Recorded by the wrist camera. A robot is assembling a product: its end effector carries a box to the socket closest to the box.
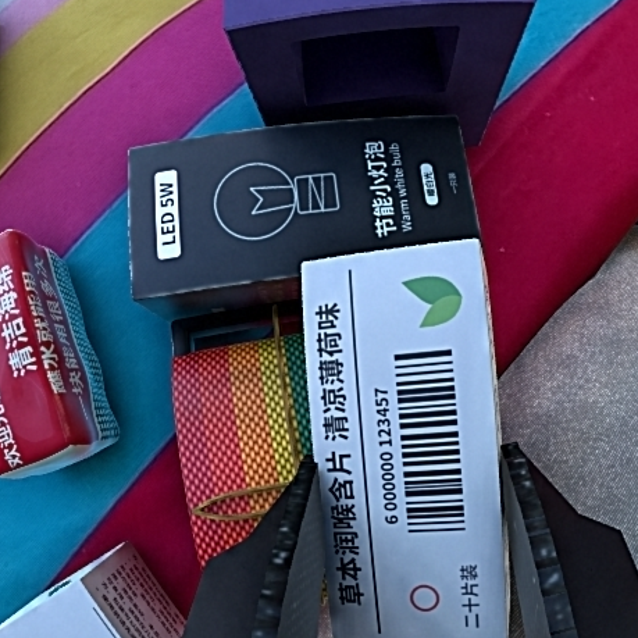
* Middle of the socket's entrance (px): (375, 67)
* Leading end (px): (400, 263)
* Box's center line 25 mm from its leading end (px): (410, 388)
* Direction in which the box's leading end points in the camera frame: [-0.08, -0.99, 0.06]
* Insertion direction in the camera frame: [-0.13, -0.99, 0.05]
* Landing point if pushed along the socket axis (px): (373, 69)
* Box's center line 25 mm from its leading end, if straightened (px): (417, 387)
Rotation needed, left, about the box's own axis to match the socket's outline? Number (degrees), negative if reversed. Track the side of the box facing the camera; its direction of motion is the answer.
-14
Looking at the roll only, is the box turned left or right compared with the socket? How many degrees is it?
14° left
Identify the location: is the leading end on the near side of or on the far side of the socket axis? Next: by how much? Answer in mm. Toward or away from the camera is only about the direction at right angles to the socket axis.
0.5 mm to the far side
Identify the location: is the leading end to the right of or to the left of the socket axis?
Left
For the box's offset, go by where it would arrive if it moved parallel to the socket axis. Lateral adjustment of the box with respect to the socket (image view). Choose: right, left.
Right
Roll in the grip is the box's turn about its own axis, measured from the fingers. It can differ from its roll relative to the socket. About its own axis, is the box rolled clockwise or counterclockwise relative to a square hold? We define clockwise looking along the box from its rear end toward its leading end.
Counterclockwise
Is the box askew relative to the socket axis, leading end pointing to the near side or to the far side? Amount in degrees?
1° to the far side
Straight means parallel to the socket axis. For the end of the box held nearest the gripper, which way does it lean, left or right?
left
